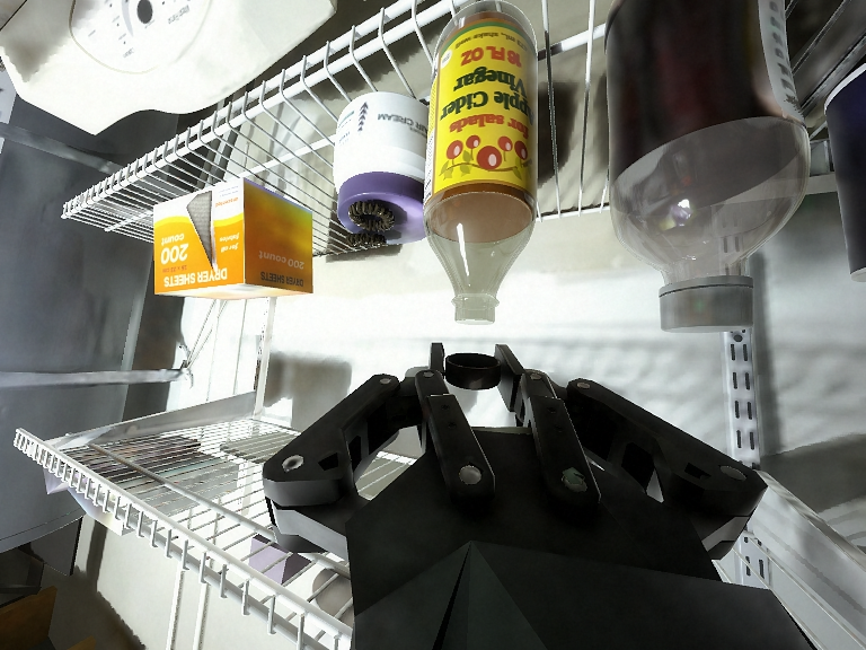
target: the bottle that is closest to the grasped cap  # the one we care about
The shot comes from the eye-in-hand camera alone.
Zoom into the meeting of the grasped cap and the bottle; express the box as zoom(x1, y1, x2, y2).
zoom(430, 280, 550, 400)
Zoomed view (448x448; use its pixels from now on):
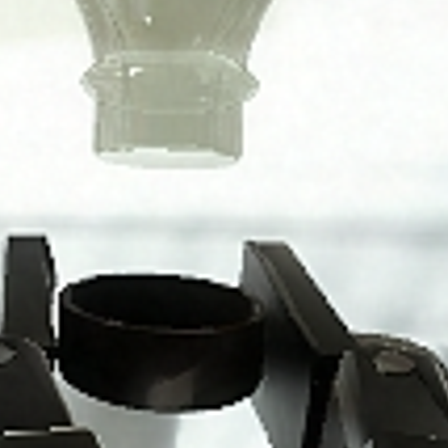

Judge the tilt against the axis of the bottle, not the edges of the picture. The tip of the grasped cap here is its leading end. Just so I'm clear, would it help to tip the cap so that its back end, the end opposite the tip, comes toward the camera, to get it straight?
Yes

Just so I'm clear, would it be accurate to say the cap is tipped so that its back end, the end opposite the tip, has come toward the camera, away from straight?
No

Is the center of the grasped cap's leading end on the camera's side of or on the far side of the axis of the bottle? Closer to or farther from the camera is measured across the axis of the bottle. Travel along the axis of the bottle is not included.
camera's side
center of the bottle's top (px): [165, 161]
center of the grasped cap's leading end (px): [161, 299]
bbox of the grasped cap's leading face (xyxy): [57, 271, 268, 332]
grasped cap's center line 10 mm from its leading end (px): [157, 365]
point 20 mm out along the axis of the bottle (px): [160, 285]
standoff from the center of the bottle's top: 2.24 cm
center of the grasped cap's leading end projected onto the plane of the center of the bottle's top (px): [167, 145]
